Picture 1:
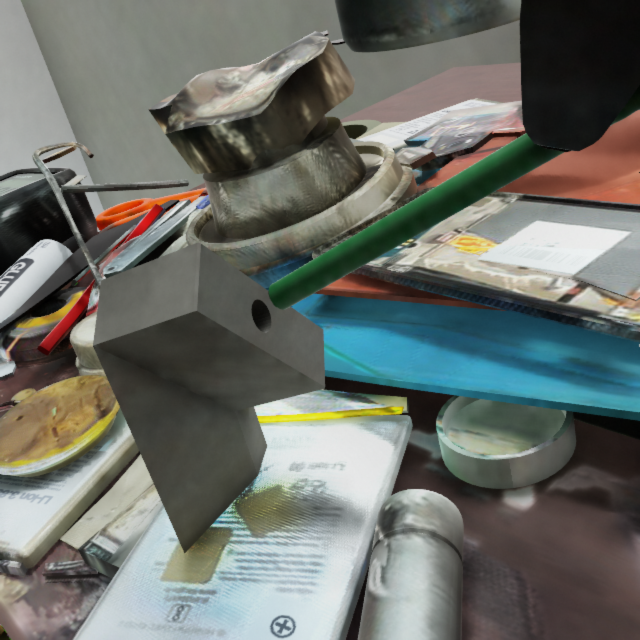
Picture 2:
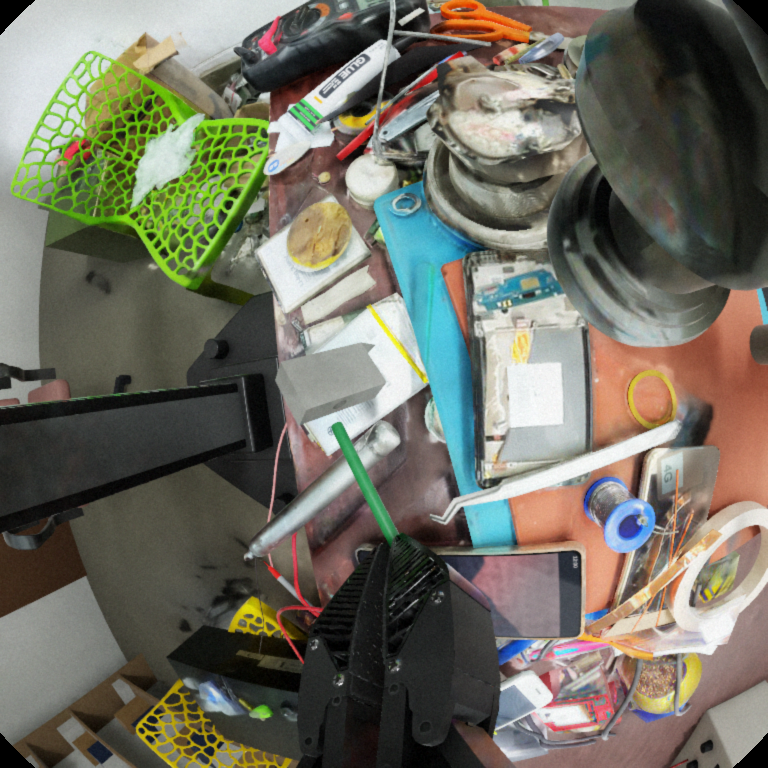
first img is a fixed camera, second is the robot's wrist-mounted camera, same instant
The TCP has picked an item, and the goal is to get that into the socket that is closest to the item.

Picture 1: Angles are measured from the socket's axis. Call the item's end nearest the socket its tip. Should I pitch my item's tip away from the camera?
No.
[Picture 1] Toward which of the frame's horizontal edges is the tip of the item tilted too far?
Toward the bottom edge
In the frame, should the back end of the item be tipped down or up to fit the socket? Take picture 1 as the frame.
down
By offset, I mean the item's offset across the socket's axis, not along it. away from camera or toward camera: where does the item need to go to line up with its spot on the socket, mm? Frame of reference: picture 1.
away from camera, 6.9 mm
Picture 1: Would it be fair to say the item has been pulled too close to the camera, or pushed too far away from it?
pulled
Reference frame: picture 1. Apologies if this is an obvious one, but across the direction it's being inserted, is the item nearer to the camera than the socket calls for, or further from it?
nearer
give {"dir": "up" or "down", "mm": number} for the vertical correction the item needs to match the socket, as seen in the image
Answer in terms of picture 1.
{"dir": "down", "mm": 2.9}
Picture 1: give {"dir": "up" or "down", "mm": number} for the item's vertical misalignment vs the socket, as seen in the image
{"dir": "up", "mm": 2.9}
